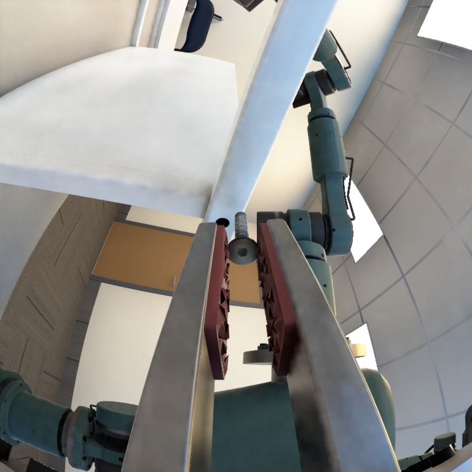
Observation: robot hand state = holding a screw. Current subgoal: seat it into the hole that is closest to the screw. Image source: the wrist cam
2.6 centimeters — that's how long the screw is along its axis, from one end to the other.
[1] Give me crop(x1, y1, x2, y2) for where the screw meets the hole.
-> crop(160, 150, 310, 300)
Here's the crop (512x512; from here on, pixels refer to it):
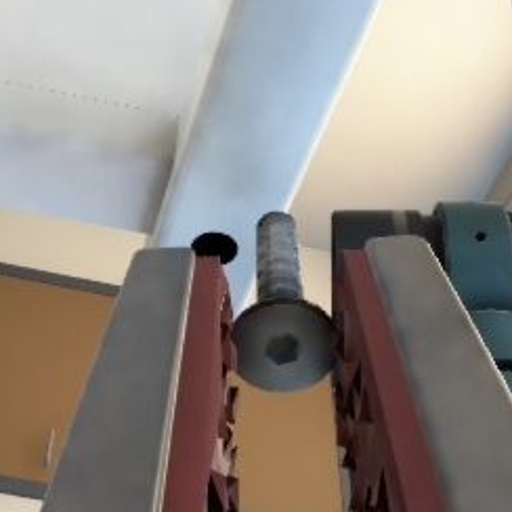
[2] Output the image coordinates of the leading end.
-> (276, 227)
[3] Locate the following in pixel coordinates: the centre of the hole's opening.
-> (214, 249)
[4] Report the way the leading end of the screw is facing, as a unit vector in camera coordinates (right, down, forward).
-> [-0.01, -0.50, 0.87]
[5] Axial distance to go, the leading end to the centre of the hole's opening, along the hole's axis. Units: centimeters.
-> 0.74 cm
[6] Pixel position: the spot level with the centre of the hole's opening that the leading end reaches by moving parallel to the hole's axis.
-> (274, 186)
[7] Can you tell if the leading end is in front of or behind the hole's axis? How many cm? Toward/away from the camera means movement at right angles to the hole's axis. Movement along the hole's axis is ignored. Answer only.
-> in front, 1.09 cm
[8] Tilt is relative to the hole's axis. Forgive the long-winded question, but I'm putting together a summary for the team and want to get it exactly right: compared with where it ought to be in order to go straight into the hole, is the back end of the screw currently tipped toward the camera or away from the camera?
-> Toward
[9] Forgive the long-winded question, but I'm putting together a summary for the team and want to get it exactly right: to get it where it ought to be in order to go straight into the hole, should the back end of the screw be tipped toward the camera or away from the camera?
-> Away
